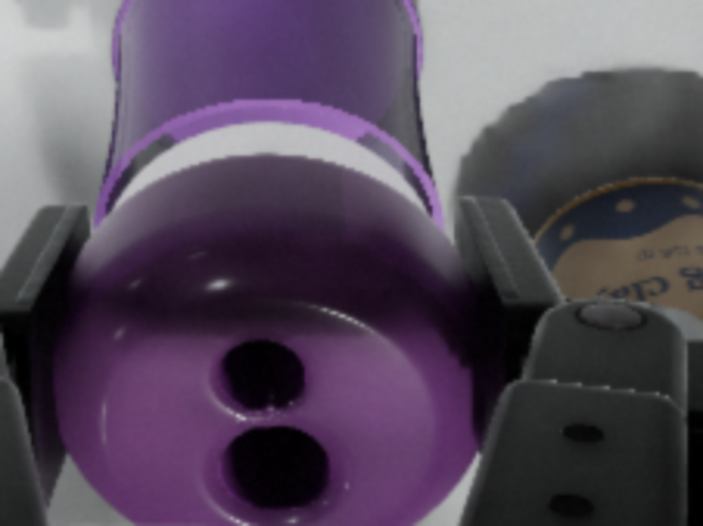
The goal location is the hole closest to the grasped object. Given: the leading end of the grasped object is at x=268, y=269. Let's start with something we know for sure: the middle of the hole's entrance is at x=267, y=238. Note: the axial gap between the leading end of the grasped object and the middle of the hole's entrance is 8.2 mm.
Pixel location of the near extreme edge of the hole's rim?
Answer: x=266, y=106
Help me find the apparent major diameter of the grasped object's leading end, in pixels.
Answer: 337
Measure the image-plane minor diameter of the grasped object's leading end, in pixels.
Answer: 277
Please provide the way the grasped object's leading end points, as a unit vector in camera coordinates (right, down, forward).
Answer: [0.07, -0.46, 0.89]
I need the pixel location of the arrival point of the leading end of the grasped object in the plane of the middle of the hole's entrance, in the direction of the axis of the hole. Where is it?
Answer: x=268, y=223
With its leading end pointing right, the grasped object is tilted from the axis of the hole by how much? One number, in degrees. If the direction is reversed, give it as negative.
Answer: 0
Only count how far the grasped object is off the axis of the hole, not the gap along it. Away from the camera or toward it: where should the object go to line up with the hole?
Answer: Away from it
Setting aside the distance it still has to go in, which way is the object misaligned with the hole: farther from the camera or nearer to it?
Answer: Nearer
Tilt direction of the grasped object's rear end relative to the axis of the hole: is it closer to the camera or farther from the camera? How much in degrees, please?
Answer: 9° closer
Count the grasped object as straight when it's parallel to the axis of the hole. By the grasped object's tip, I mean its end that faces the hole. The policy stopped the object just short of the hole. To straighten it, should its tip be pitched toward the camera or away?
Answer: Its tip should be pitched toward the camera.
